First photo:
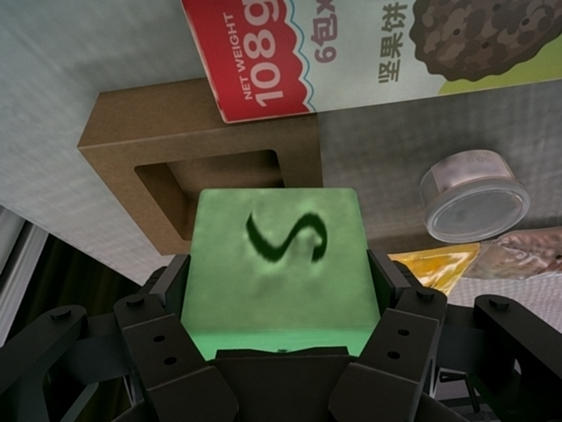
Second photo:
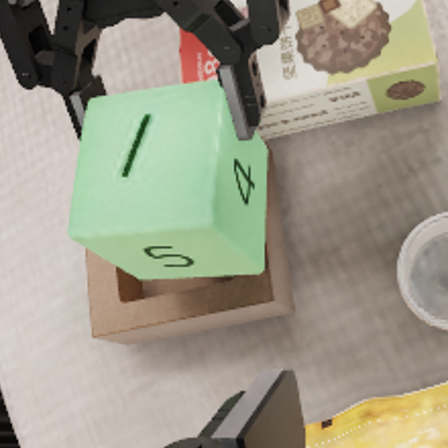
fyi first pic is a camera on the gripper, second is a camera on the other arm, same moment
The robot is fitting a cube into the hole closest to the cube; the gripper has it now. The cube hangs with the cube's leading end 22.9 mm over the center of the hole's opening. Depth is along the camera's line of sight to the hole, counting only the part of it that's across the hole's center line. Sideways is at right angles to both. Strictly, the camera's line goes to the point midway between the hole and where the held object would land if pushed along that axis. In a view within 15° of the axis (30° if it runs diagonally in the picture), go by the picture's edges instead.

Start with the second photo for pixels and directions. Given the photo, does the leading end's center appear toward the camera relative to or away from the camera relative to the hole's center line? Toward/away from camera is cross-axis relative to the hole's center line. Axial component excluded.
Toward
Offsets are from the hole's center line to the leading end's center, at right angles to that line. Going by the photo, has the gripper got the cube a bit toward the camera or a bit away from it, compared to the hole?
A bit toward the camera, 25 mm.
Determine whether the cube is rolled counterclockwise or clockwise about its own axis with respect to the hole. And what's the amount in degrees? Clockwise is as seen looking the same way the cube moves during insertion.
9 degrees clockwise
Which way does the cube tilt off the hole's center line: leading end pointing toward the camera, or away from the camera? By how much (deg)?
3 degrees toward
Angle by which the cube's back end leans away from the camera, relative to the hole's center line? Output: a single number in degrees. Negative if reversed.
3
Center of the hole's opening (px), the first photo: x=222, y=201
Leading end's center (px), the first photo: x=279, y=233
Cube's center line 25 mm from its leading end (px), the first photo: x=280, y=274
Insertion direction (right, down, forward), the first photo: [-0.03, -0.80, 0.60]
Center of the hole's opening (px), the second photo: x=168, y=231
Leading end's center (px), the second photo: x=202, y=213
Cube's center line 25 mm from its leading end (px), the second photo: x=182, y=194
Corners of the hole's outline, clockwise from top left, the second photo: x=110, y=187, x=221, y=158, x=235, y=279, x=117, y=304
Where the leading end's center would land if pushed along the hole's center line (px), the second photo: x=218, y=224
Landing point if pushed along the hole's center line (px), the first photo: x=278, y=199
